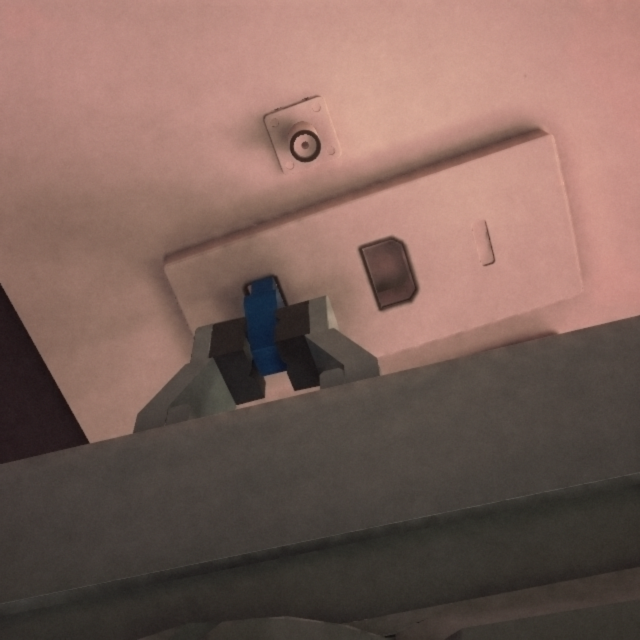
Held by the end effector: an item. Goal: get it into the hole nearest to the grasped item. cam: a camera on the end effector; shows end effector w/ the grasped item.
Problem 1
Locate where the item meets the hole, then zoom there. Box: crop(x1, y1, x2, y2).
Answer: crop(160, 220, 330, 390)
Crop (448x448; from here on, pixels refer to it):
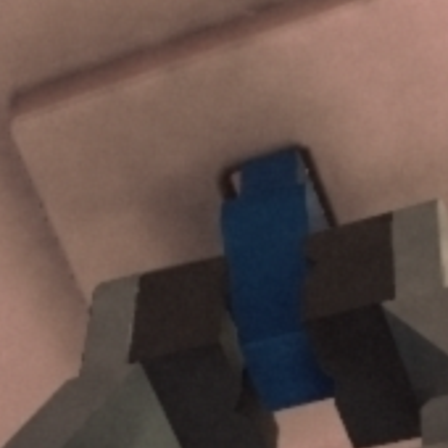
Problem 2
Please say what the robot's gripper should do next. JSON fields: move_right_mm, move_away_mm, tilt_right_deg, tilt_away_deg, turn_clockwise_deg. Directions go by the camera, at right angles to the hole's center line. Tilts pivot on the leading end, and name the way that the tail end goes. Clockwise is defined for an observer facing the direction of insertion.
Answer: {"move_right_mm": 0.0, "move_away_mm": 4.1, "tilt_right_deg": 0, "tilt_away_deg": -13, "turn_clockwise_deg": -1}
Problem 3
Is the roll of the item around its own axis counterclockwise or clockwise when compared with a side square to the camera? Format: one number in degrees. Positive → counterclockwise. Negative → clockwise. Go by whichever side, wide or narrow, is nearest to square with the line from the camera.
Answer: 19.9
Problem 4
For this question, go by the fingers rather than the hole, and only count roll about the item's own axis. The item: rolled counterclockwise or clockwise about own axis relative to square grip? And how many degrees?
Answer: counterclockwise, 1.4°
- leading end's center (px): [295, 217]
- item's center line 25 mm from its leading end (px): [293, 363]
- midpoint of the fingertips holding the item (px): [291, 282]
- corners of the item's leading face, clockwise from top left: [241, 163], [296, 147], [348, 270], [295, 284]
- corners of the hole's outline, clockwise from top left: [227, 176], [300, 152], [360, 305], [290, 328]
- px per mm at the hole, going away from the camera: 8.1
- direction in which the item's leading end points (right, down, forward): [-0.04, -0.61, 0.79]
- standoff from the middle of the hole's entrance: 3 mm
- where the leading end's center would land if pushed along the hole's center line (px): [296, 208]
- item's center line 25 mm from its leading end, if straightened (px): [293, 315]
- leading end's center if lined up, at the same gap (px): [294, 251]
